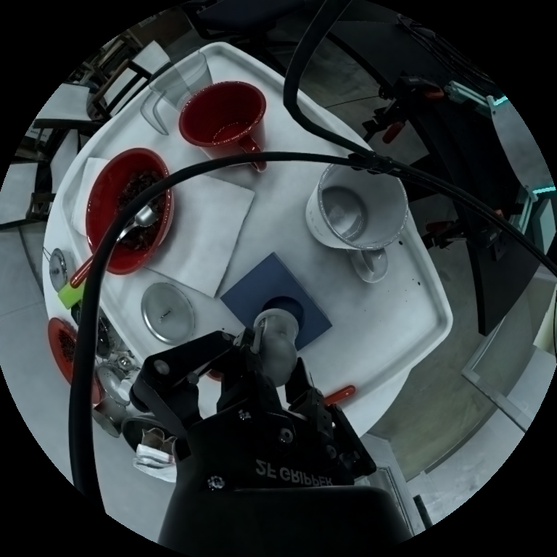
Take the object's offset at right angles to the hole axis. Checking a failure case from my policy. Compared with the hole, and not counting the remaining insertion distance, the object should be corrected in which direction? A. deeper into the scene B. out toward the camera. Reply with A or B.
B
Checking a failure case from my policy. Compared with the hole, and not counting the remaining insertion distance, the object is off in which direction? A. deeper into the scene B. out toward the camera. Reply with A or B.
A
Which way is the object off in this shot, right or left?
It's off to the left.
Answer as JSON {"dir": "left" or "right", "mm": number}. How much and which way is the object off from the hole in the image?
{"dir": "left", "mm": 6}
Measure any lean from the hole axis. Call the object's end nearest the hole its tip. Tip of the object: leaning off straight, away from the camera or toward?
Toward
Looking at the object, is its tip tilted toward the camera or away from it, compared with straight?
toward
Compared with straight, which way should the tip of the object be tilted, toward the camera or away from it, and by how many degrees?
Away from the camera, 6.4°
